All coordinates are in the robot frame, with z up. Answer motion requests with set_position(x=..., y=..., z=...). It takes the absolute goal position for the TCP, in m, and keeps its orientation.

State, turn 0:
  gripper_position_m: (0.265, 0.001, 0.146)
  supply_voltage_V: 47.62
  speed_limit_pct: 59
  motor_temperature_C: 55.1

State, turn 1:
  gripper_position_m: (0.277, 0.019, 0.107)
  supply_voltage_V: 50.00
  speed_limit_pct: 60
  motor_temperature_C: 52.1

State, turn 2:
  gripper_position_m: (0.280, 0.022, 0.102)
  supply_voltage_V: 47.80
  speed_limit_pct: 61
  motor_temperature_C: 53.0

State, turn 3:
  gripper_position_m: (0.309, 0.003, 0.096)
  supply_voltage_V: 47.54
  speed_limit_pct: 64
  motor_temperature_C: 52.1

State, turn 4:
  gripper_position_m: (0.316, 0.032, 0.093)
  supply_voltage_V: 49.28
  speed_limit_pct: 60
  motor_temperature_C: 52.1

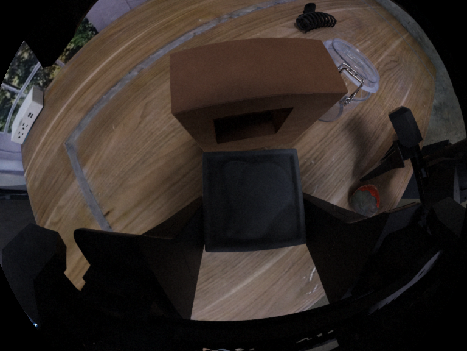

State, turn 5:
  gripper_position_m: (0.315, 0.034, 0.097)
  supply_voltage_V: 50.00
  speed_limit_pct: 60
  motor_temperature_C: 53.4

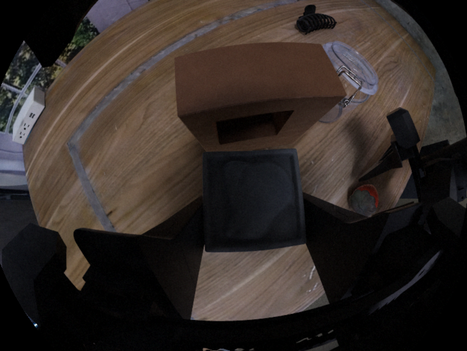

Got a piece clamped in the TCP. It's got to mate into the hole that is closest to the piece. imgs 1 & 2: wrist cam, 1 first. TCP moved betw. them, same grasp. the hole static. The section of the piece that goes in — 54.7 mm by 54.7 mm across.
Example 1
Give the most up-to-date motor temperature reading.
53.4 C
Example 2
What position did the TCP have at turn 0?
(0.265, 0.001, 0.146)
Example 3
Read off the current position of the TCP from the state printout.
(0.315, 0.034, 0.097)
